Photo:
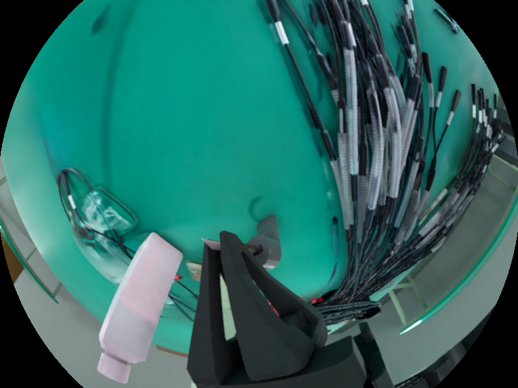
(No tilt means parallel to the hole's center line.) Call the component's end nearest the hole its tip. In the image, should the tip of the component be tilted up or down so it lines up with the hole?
down
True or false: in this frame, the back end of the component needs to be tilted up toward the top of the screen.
True
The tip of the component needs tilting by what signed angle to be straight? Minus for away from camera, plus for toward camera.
+16°
